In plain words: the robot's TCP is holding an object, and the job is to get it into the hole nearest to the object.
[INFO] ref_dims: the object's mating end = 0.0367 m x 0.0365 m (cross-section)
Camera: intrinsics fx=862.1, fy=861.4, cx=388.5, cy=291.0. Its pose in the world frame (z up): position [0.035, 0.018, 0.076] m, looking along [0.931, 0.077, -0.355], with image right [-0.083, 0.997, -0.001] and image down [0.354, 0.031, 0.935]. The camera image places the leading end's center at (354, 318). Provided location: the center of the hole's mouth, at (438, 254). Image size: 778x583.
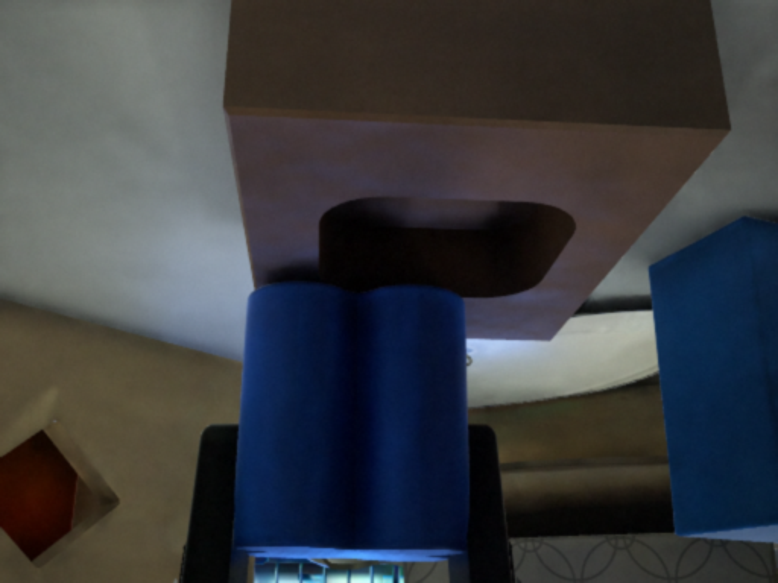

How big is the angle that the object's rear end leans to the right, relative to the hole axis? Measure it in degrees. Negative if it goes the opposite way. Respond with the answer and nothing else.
0
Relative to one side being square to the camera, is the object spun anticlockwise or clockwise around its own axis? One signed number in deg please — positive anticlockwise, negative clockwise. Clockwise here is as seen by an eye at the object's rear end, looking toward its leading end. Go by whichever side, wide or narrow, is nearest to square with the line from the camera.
-3
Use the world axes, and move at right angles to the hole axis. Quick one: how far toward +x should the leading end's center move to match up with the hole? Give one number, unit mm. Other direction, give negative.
-22.7
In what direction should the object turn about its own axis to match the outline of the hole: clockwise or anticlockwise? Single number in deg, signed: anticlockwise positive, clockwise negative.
0
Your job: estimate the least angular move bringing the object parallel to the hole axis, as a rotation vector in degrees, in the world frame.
[0, 0, 0]
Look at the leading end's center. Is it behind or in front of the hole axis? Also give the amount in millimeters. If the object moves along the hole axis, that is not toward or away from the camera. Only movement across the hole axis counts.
Behind, 21.5 mm
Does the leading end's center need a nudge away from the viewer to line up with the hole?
No
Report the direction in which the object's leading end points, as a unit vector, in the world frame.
[0.00, -0.01, -1.00]
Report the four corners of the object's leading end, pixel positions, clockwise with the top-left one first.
(243, 277), (474, 284), (441, 349), (256, 346)
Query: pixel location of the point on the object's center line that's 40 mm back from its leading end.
(351, 553)
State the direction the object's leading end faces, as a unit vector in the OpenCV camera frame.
[0.00, -0.94, 0.35]
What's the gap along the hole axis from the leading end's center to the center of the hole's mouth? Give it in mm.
3.1 mm
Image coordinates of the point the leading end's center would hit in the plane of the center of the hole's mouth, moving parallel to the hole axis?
(354, 302)
